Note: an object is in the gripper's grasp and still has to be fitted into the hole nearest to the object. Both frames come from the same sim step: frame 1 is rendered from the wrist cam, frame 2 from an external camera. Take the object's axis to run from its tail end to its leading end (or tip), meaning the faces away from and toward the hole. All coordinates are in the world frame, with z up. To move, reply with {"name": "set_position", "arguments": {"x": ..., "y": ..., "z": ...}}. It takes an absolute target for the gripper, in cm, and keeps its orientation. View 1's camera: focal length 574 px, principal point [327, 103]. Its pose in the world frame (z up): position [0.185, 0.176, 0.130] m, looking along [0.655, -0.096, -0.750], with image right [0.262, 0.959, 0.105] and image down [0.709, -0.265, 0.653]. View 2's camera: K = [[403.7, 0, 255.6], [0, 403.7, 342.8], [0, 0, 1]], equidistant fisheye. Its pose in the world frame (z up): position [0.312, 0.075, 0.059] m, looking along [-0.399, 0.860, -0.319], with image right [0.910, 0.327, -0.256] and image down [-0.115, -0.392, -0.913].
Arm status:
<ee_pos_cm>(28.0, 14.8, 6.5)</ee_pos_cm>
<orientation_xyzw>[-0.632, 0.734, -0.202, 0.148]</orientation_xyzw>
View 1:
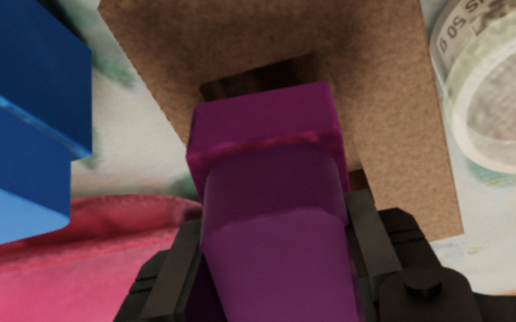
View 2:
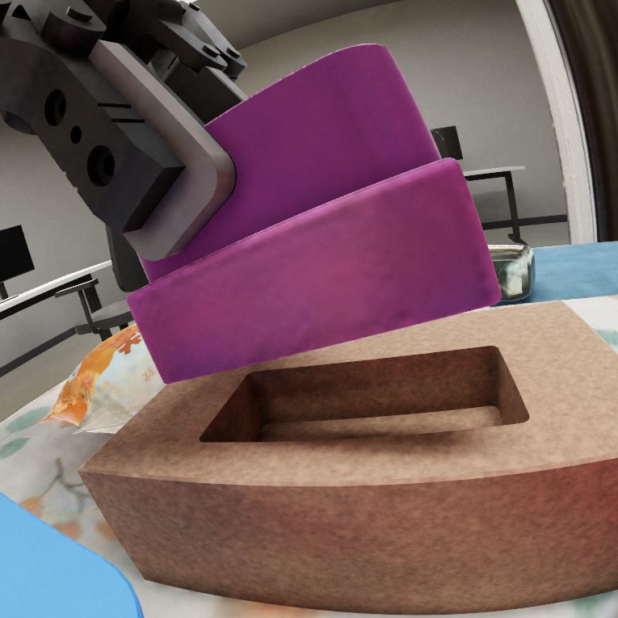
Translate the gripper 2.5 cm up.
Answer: {"name": "set_position", "arguments": {"x": 28.0, "y": 14.8, "z": 9.0}}

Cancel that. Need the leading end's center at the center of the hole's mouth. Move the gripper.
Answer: {"name": "set_position", "arguments": {"x": 28.3, "y": 15.1, "z": 4.7}}
